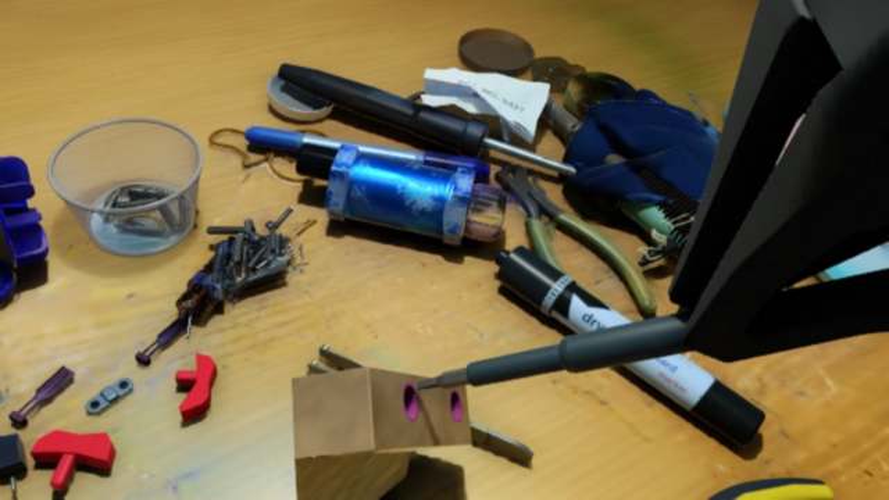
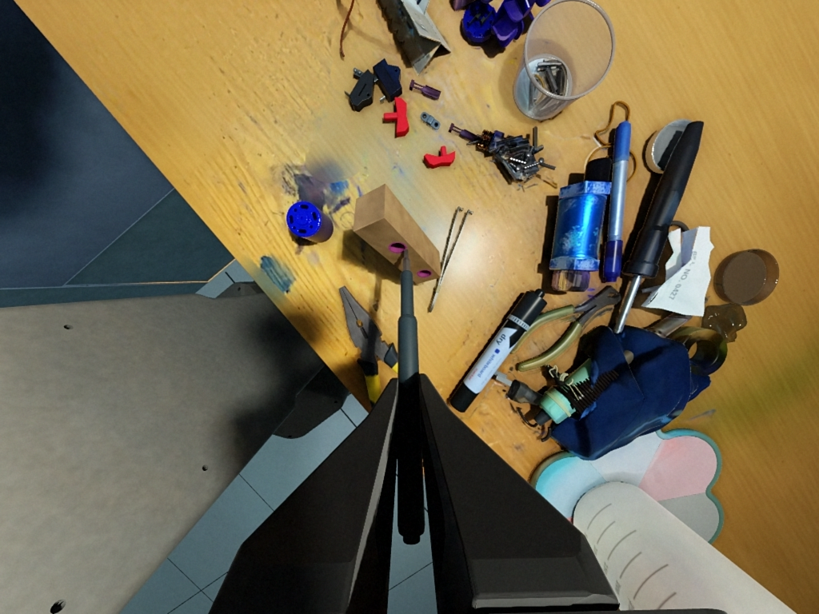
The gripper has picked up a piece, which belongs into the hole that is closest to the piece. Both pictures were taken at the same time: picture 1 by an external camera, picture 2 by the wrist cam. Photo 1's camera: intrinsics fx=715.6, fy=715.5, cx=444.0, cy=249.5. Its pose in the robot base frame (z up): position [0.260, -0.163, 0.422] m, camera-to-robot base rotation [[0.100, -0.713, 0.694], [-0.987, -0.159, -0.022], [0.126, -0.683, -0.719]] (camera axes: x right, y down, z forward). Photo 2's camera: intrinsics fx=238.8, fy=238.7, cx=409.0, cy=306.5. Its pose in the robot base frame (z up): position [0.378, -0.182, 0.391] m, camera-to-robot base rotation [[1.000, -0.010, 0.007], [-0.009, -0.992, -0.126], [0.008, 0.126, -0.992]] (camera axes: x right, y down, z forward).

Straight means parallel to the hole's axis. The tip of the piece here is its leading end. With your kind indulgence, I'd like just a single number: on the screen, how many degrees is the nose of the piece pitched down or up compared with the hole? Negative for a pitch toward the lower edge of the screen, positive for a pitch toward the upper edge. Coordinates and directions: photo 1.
-3°

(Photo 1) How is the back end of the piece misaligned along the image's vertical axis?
Tilted up
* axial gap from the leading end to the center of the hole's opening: 1.3 mm
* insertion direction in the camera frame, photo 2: [-0.01, -0.93, 0.37]
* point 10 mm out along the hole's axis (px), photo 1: [442, 397]
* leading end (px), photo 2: [406, 249]
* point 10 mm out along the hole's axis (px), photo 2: [397, 261]
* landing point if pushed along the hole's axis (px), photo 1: [413, 386]
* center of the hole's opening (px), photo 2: [397, 247]
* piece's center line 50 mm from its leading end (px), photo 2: [407, 324]
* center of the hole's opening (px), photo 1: [410, 401]

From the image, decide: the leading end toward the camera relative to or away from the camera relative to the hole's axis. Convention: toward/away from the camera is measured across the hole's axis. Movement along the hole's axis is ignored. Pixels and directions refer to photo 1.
away

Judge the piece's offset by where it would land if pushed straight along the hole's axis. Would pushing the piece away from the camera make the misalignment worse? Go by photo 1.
Yes

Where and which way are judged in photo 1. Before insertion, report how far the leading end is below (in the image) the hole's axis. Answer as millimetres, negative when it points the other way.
-4.2

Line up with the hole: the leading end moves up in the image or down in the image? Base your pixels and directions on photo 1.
down
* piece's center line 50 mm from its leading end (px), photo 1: [579, 353]
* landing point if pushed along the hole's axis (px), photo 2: [406, 247]
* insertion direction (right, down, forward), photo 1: [-0.92, 0.19, 0.33]
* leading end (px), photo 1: [417, 386]

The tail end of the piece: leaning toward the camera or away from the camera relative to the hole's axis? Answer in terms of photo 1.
toward

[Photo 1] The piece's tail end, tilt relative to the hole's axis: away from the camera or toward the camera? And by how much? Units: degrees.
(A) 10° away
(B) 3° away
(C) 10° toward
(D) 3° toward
D

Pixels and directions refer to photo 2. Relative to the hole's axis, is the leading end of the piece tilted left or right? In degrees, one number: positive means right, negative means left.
0
